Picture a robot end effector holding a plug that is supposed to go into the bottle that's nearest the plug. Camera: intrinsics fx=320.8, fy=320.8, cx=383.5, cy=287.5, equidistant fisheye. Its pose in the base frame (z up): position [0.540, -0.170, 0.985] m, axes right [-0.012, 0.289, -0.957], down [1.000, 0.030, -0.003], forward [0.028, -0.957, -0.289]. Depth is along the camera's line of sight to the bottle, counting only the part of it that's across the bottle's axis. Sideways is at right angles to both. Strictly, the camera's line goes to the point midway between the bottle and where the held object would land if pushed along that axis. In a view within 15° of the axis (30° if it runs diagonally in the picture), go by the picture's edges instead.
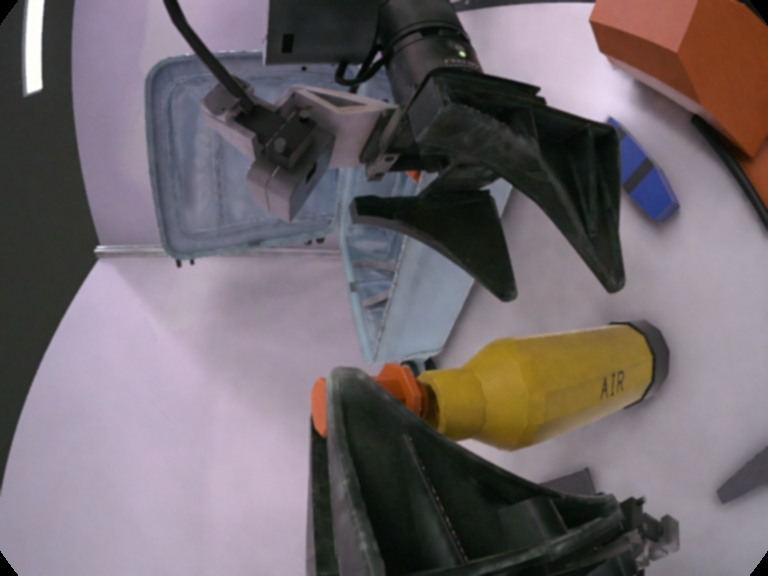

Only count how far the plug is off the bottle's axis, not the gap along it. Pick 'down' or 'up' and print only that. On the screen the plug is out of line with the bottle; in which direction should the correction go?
down

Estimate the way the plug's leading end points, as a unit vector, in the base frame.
[0.09, -0.21, -0.97]

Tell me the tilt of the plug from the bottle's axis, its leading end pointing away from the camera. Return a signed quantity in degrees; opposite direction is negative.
13

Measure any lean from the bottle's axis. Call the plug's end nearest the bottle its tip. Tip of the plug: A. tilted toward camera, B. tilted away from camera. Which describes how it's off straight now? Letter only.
B

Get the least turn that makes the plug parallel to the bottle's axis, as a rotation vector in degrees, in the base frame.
[12, 5, 0]

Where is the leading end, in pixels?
[415, 399]

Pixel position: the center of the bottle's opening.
[427, 409]

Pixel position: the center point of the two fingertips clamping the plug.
[356, 395]

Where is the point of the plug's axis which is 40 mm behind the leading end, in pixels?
[329, 407]

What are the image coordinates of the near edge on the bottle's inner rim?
[438, 408]

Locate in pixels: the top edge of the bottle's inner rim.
[423, 383]

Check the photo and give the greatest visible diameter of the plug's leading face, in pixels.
45 px

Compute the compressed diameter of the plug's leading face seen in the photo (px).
26 px

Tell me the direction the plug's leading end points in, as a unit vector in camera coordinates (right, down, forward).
[0.87, 0.09, 0.48]

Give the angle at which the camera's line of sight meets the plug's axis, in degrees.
56 degrees

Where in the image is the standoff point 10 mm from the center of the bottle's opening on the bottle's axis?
[406, 412]

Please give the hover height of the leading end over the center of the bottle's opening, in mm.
5.0 mm

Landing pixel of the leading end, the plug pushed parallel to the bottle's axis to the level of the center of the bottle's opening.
[425, 398]
